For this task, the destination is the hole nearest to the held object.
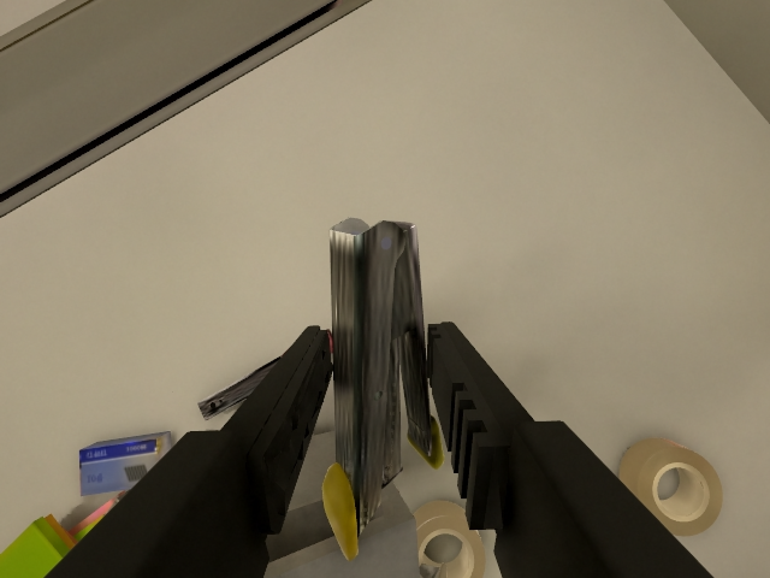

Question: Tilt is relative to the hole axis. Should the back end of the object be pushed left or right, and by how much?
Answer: Right, 3°

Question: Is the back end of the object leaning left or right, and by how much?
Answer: Left, 3°

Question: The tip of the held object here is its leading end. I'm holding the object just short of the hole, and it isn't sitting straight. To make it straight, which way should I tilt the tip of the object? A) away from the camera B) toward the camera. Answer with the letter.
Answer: B

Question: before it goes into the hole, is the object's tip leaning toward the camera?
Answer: no

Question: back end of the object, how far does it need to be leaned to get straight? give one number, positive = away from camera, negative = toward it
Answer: +27°

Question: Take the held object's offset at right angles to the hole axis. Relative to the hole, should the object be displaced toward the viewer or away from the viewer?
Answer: Away from the viewer

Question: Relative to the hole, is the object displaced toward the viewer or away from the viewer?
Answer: Toward the viewer

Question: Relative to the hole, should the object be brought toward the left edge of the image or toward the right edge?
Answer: It should be brought toward the left edge.

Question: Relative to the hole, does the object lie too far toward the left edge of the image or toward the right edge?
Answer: It lies too far toward the right edge.

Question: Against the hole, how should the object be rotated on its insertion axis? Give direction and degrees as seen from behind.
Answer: Clockwise 15°
